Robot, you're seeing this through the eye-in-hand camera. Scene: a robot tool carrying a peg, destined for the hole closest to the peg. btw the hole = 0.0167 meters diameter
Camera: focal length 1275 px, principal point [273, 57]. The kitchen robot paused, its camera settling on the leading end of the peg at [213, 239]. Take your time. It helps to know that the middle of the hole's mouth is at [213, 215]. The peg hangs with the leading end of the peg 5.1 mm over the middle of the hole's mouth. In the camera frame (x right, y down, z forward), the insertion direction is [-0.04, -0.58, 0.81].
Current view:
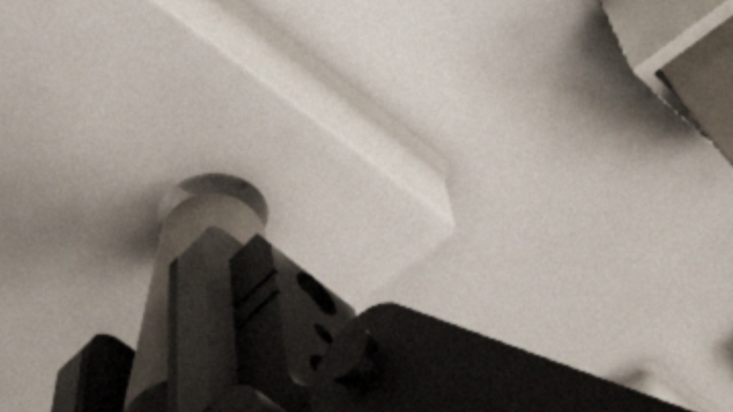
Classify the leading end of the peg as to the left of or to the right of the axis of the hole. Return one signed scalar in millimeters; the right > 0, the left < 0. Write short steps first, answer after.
Leading end at [213, 239], hole at [213, 215]
Gap along the axis ≈ 5.1 mm
Pushed straight in, it lands at [213, 217]
Its miss has a component of 0.3 px to the left
Scale that way ≈ 6.46 px/mm
Offset = 0.3 / 6.46 = 0.0 mm
So: 0.0
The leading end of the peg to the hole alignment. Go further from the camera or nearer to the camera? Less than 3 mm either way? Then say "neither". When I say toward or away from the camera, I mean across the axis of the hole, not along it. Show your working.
Leading end at [213, 239], hole at [213, 215]
Gap along the axis ≈ 5.1 mm
Pushed straight in, it lands at [213, 217]
Its miss has a component of 1.5 px further from the camera
Scale that way ≈ 4.76 px/mm
Offset = 1.5 / 4.76 = 0.3 mm
So: neither
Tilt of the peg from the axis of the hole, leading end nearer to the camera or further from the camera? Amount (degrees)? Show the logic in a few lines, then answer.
If it were straight, the peg would be seen about 44° from end-on
It's seen about 28° from end-on
Its rear end leans 44 - 28 = 16° nearer to the camera, so its leading end points further from the camera
So: 16 degrees further
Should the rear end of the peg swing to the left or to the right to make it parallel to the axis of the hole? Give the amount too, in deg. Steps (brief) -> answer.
Leading end at [213, 239]
10 mm back along its center line: [209, 272]
If it were straight, that would be at [213, 287]
The difference has a component of 4.4 px to the left
At about 6.91 px/mm, that's 4.4 / 6.91 = 0.6 mm
Its rear end leans asin(0.6 / 10) = 3° that way, so its leading end points to the right
So: 3 degrees right
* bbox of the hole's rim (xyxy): [159, 174, 267, 254]
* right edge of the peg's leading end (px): [266, 240]
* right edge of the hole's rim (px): [268, 214]
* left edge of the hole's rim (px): [158, 216]
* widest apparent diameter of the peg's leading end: 106 px
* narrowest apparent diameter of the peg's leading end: 94 px
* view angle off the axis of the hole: 43 degrees
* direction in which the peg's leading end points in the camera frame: [0.02, -0.34, 0.94]
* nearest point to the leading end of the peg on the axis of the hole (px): [213, 238]
